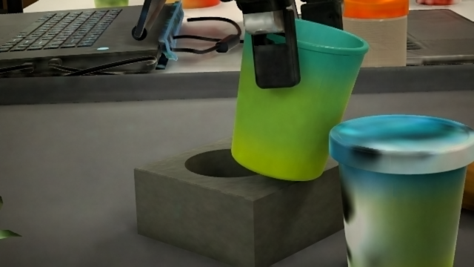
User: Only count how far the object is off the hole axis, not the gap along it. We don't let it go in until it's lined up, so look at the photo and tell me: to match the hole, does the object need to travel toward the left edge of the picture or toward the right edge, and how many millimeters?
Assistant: Toward the left edge, 24.7 mm
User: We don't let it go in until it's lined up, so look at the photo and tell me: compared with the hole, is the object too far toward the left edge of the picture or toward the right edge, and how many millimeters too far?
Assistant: Toward the right edge, 24.7 mm
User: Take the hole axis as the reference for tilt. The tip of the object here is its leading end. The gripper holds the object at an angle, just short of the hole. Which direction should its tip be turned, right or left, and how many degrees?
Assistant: Right, 13 degrees
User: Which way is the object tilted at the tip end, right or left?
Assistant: Left
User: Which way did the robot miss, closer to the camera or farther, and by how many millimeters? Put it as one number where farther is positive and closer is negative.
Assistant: -27.5 mm
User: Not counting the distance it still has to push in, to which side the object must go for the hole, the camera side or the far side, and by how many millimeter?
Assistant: To the far side, 27.5 mm.
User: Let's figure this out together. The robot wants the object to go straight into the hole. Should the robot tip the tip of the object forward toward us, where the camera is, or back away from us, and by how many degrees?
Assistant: Forward toward us, 2 degrees.
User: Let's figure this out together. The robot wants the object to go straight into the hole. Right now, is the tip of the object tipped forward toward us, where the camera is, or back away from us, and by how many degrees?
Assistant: Back away from us, 2 degrees.
